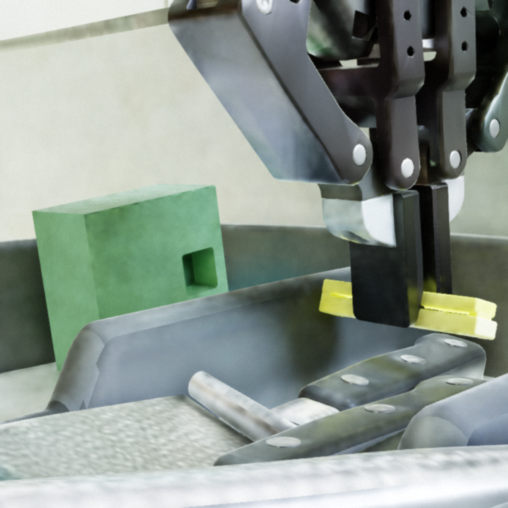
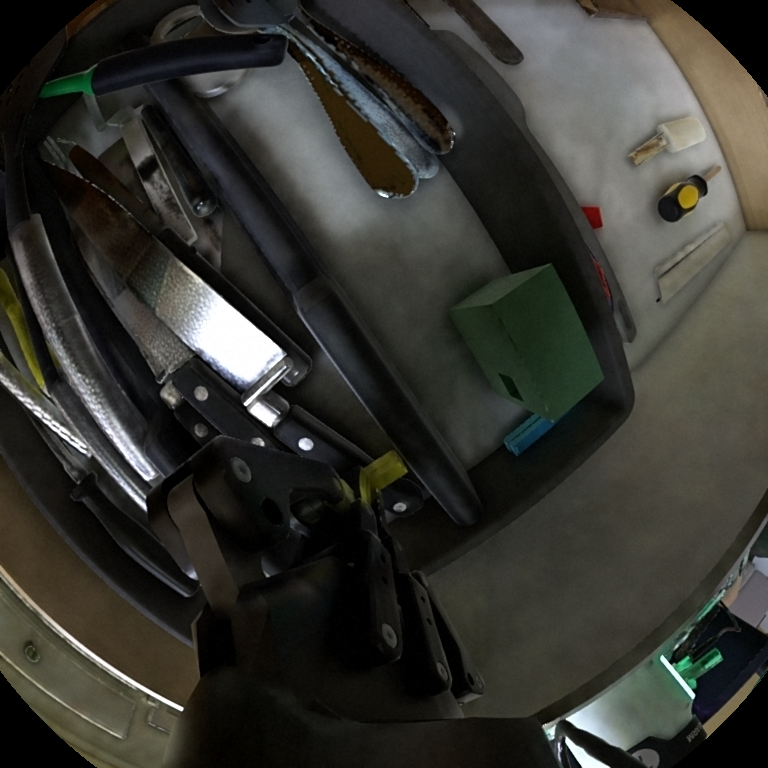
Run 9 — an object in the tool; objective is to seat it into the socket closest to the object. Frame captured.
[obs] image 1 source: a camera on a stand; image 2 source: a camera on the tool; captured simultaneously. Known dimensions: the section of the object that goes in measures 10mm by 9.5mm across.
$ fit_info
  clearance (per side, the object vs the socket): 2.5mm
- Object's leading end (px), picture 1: (330, 297)
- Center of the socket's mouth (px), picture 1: (200, 271)
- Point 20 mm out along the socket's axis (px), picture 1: (237, 276)
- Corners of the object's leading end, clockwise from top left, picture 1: (323, 278), (343, 284), (337, 316), (316, 310)
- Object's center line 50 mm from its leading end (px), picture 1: (464, 316)
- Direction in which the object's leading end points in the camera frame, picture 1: [-0.67, -0.07, 0.74]
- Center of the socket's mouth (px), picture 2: (510, 387)
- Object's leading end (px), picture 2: (400, 460)
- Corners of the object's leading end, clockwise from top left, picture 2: (392, 448), (401, 458), (408, 472), (400, 462)
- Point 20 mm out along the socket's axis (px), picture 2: (477, 411)
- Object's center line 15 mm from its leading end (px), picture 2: (374, 477)
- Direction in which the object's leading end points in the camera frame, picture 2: [0.83, -0.56, -0.03]
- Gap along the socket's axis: 6.29 cm
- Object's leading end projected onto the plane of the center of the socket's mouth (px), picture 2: (507, 385)
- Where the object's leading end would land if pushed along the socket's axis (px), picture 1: (199, 280)
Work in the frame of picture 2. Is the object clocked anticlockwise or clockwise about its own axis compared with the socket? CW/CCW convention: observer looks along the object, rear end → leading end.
Clockwise
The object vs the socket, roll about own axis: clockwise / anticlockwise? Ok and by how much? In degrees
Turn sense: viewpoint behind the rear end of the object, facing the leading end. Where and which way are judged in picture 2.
Clockwise, 24°
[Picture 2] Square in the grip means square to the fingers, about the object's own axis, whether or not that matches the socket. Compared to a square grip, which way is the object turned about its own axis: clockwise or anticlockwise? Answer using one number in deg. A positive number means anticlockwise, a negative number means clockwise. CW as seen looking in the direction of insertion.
-23
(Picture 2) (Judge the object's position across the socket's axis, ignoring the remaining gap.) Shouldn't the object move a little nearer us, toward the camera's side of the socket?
Yes
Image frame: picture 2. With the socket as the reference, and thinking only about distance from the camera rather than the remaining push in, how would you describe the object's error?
Further from the camera than the target
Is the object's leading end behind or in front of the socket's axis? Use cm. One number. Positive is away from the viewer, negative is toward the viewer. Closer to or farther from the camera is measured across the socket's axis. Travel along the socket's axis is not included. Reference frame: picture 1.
0.04
